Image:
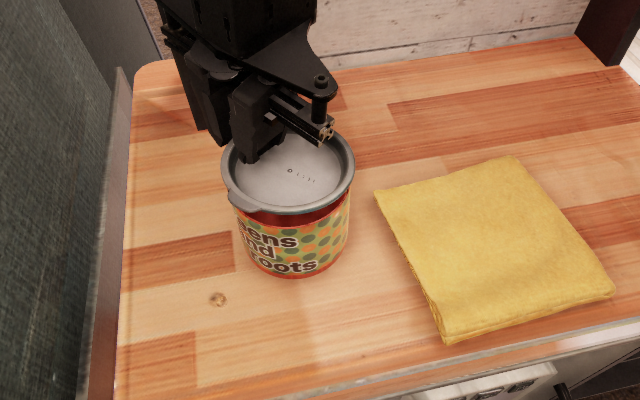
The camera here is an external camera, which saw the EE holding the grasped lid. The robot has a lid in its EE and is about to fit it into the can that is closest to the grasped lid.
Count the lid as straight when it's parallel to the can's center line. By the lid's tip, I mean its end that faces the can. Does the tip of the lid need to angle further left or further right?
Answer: Further right

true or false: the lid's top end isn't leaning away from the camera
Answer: false

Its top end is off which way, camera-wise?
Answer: Away from the camera.

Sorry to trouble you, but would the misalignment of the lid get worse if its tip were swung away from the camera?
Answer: No
